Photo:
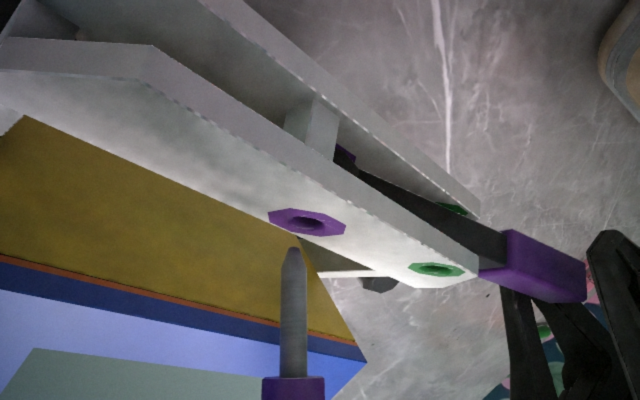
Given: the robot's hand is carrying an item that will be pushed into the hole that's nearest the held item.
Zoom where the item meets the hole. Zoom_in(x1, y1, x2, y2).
zoom_in(140, 150, 390, 400)
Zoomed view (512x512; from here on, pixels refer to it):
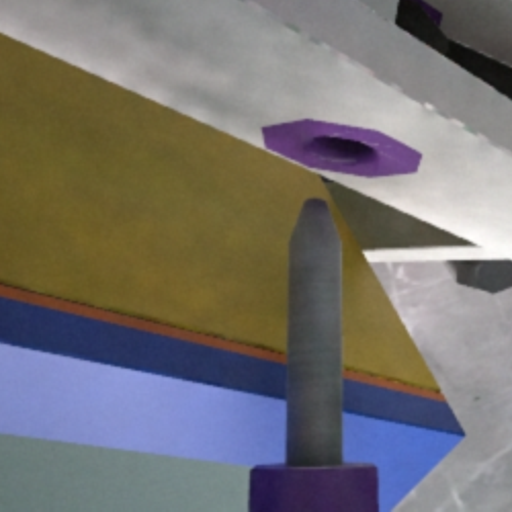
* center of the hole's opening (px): [341, 150]
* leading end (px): [315, 199]
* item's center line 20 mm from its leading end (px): [314, 382]
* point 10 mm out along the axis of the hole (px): [325, 241]
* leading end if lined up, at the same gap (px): [335, 183]
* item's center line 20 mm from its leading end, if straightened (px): [281, 380]
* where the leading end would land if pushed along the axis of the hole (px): [320, 168]
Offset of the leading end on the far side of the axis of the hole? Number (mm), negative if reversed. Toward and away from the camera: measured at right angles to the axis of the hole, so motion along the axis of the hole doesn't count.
8.2
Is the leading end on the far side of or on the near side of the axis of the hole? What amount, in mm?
8.2 mm to the far side
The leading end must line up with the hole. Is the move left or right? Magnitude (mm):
1.9 mm right
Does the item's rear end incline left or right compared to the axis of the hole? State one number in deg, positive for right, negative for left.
10
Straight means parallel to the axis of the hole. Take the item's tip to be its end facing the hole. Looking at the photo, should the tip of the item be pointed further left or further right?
It should be pointed further right.
